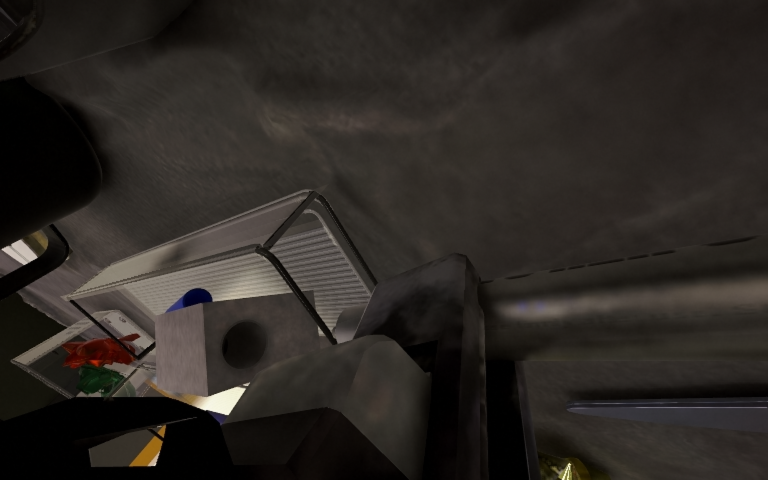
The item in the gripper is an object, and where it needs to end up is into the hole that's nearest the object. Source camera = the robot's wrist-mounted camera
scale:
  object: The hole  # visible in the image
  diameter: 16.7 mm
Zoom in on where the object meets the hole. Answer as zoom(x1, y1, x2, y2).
zoom(170, 200, 390, 420)
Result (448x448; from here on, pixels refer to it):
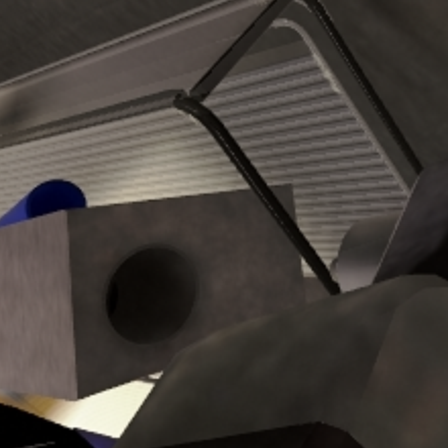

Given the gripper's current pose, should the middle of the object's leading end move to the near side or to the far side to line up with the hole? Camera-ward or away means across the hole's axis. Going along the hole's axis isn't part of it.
far side

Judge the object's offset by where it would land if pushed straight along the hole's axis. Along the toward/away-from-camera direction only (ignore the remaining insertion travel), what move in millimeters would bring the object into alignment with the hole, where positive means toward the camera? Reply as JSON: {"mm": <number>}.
{"mm": -1}

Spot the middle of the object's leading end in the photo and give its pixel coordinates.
[334, 270]

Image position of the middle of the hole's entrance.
[153, 294]

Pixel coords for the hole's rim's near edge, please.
[106, 298]

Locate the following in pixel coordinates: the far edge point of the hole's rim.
[195, 291]

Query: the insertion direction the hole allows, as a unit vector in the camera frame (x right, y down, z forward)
[-0.77, 0.24, 0.59]

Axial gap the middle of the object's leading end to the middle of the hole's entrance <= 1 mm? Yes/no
no

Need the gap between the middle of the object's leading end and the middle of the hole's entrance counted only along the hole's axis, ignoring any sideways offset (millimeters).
50 mm

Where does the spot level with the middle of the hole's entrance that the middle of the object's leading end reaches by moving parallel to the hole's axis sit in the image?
[150, 285]
